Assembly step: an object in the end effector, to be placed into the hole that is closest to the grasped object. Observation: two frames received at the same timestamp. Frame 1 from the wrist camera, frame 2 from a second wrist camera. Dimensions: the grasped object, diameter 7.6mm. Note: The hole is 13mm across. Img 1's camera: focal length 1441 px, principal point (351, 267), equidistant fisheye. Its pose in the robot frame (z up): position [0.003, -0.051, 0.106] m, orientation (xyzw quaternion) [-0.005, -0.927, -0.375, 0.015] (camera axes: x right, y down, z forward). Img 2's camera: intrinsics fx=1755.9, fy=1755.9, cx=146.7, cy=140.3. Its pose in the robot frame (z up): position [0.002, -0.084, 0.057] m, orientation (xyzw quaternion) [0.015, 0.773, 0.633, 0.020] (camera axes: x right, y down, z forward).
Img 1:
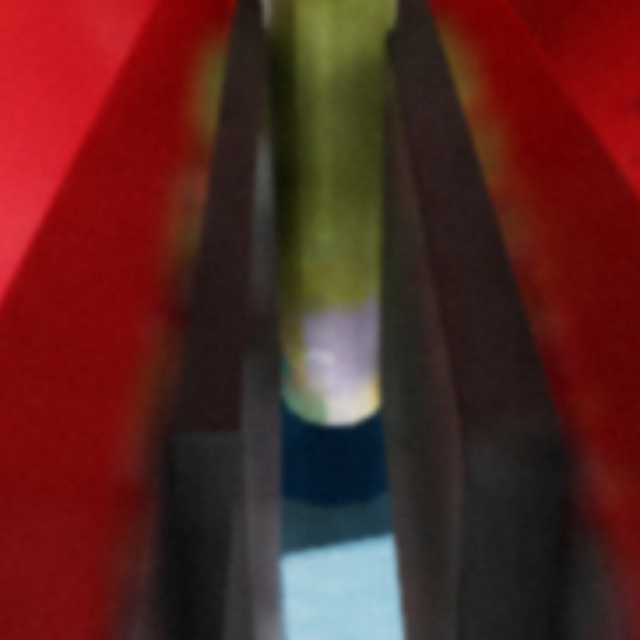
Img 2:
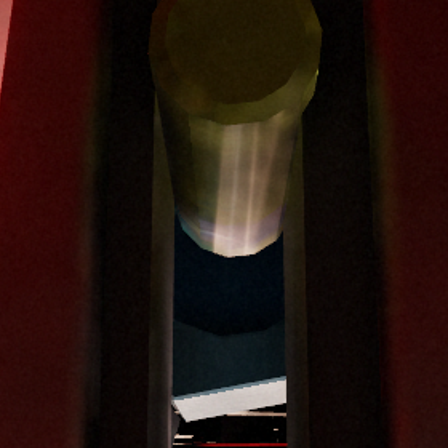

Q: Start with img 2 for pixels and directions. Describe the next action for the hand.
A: It's lined up and straight, so guide it straight in.
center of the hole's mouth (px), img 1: (332, 434)
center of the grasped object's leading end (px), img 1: (334, 392)
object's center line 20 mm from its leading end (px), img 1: (331, 174)
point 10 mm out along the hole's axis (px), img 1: (331, 340)
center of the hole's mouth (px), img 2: (230, 234)
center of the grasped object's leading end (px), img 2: (233, 199)
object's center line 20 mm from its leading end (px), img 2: (234, 127)
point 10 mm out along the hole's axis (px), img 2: (230, 210)
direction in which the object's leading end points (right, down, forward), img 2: [0.05, 0.22, 0.97]
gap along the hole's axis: 2 mm
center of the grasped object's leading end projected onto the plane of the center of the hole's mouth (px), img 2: (233, 206)
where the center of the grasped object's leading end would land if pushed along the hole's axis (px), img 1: (334, 415)

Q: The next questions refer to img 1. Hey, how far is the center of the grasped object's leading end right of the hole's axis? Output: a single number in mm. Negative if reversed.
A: 0

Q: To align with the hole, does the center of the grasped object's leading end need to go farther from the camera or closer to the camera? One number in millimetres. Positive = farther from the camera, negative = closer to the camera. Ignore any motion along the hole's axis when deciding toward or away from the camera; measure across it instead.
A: -2

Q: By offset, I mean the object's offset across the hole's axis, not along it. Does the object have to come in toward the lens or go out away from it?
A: in
